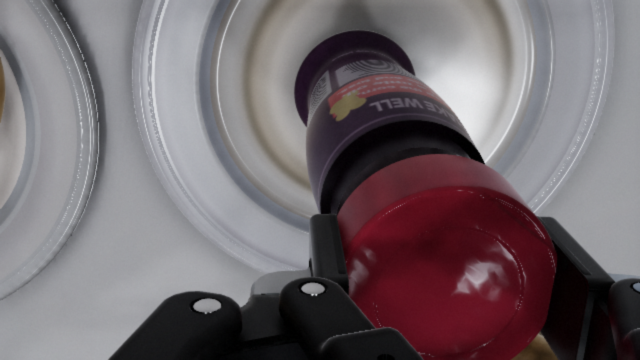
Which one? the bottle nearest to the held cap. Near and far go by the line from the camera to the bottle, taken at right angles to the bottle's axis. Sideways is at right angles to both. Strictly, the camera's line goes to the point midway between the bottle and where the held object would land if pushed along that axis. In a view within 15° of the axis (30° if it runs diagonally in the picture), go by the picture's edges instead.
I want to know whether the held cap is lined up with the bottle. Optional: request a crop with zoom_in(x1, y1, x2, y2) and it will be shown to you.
zoom_in(270, 80, 550, 360)
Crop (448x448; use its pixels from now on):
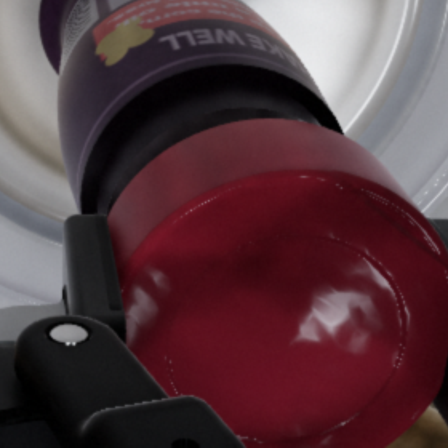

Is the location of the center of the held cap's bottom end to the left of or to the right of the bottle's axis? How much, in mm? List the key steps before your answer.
Leading end at (255, 269), bottle at (232, 225)
Gap along the axis ≈ 13.9 mm
Pushed straight on, it lands at (234, 225)
Its miss has a component of 2.4 px right
Scale that way ≈ 6.13 px/mm
Offset = 2.4 / 6.13 = 0.4 mm
Answer: right, 0.4 mm

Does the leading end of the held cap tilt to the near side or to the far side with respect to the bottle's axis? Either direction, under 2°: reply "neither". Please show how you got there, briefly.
If it were straight, the held cap would be seen about 35° from end-on
It's seen about 30° from end-on
Its back end leans 35 - 30 = 5° to the near side, so its leading end points to the far side
Answer: far side

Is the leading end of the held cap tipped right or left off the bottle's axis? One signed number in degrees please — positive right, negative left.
1

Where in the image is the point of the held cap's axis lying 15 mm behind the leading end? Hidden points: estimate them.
(276, 320)

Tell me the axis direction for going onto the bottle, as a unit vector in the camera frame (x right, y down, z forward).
[-0.10, -0.44, 0.89]

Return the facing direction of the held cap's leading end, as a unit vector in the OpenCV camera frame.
[-0.05, -0.38, 0.92]

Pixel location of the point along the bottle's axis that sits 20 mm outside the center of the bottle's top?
(262, 292)

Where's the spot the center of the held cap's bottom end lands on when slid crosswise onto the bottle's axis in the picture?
(252, 270)

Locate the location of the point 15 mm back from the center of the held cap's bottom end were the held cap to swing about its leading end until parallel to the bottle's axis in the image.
(281, 326)
